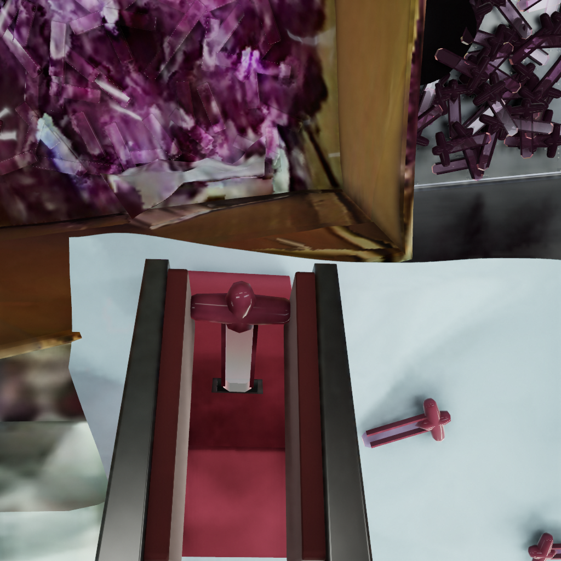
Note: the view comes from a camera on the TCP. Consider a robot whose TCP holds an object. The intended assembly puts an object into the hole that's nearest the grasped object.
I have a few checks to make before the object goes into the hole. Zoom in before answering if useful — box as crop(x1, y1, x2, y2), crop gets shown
crop(130, 270, 340, 480)
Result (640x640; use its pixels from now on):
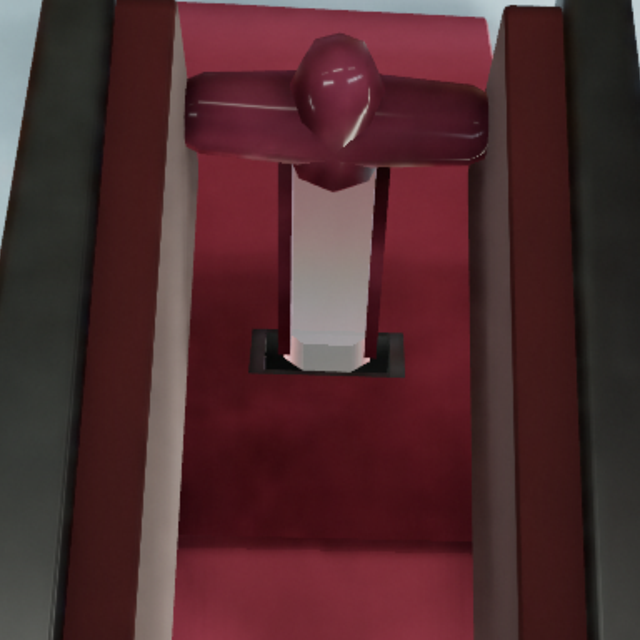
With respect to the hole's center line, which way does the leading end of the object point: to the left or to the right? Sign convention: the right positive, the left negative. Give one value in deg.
0
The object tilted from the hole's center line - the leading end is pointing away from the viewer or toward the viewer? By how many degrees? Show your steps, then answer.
If it were straight, the object would be seen about 56° from end-on
It's seen about 31° from end-on
Its tail end leans 56 - 31 = 25° toward the viewer, so its leading end points away from the viewer
Answer: 25° away
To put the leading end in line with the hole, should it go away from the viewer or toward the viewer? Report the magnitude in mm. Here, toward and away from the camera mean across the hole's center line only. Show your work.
Leading end at (327, 358), hole at (327, 352)
Gap along the axis ≈ 1.7 mm
Pushed straight in, it lands at (326, 379)
Its miss has a component of 27.1 px toward the viewer
Scale that way ≈ 8.54 px/mm
Offset = 27.1 / 8.54 = 3.2 mm
Answer: 3.2 mm away
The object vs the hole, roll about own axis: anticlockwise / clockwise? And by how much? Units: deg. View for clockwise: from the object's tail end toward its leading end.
1° clockwise
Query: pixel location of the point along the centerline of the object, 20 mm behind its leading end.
(334, 178)
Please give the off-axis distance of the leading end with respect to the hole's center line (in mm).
3.2
